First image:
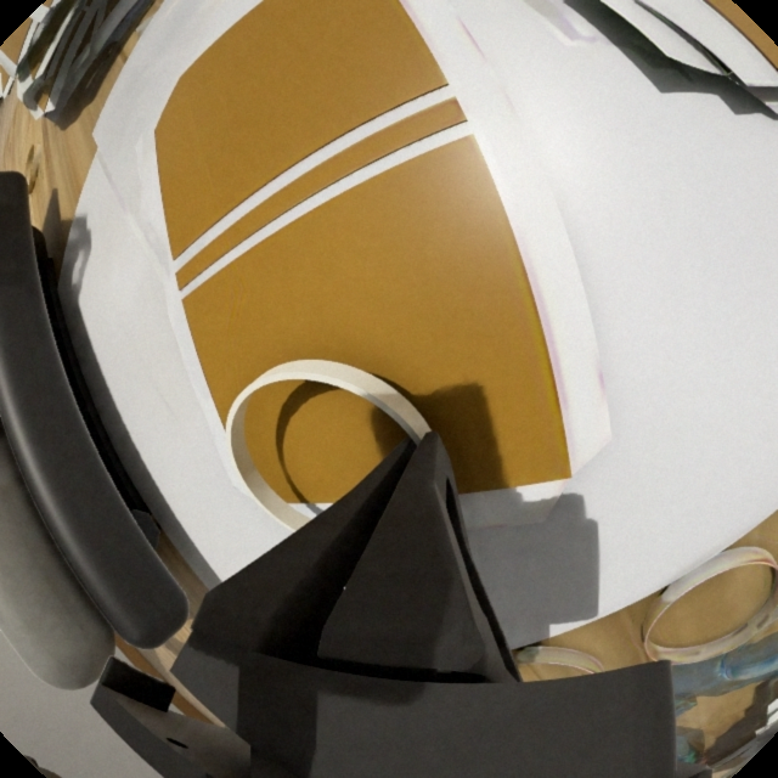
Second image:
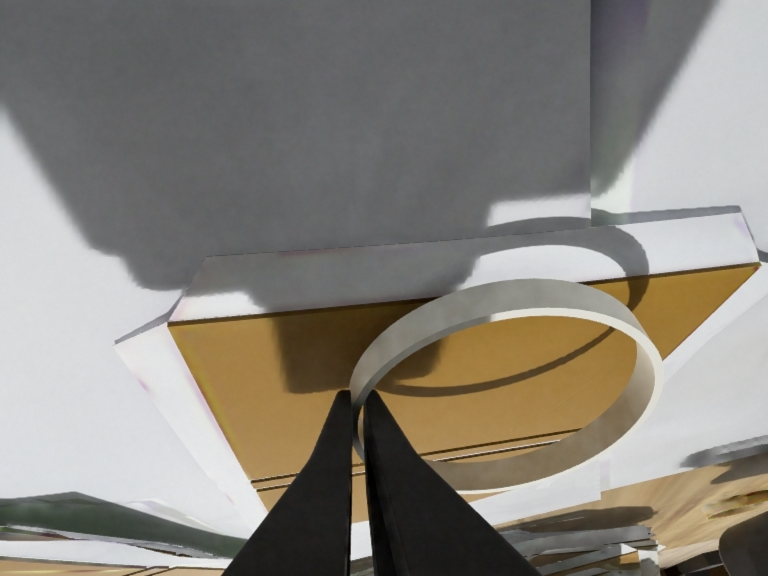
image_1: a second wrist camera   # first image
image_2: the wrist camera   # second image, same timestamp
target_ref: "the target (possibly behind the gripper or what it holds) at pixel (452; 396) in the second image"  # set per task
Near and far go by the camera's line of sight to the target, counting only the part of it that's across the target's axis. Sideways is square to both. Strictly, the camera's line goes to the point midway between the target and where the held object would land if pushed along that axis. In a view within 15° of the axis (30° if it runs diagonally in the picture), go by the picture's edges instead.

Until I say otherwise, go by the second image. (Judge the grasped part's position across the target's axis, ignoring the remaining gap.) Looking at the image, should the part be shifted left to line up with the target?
Yes

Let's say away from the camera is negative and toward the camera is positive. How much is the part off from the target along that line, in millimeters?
+30 mm

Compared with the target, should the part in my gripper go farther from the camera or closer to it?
It should go farther from the camera.

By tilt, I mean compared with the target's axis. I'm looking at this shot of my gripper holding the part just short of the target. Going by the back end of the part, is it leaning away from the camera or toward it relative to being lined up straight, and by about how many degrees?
Toward the camera, 13°
